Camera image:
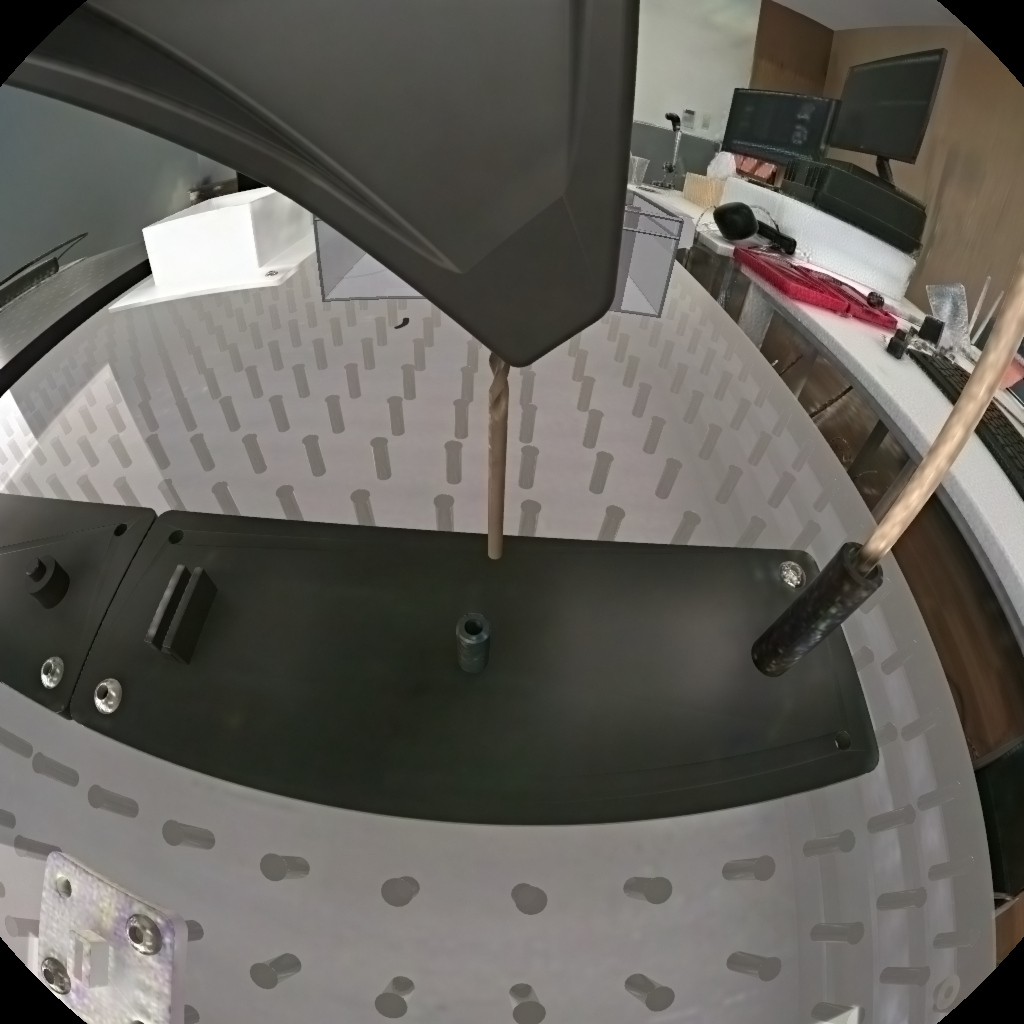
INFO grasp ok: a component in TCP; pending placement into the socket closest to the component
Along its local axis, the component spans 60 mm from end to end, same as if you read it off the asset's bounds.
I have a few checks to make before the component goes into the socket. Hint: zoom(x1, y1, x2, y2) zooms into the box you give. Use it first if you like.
zoom(380, 420, 670, 710)
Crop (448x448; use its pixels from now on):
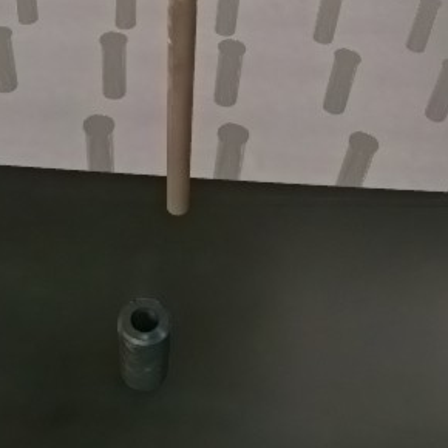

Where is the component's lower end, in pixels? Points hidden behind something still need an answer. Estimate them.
[177, 207]

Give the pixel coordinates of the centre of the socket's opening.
[144, 319]

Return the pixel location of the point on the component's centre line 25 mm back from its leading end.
[181, 23]

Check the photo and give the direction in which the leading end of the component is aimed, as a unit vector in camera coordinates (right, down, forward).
[-0.04, 0.65, 0.76]

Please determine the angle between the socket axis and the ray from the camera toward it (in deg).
28.0°

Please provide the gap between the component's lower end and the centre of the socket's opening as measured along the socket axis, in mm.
15.7 mm

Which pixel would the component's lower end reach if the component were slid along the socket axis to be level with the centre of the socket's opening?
[171, 284]

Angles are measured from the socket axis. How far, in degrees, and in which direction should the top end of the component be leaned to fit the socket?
2.0° to the right

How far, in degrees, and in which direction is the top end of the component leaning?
2.0° to the left

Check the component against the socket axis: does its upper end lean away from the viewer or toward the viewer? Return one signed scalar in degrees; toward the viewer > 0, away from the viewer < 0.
2.1

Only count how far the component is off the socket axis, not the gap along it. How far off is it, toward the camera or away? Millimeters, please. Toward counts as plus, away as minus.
-5.1 mm
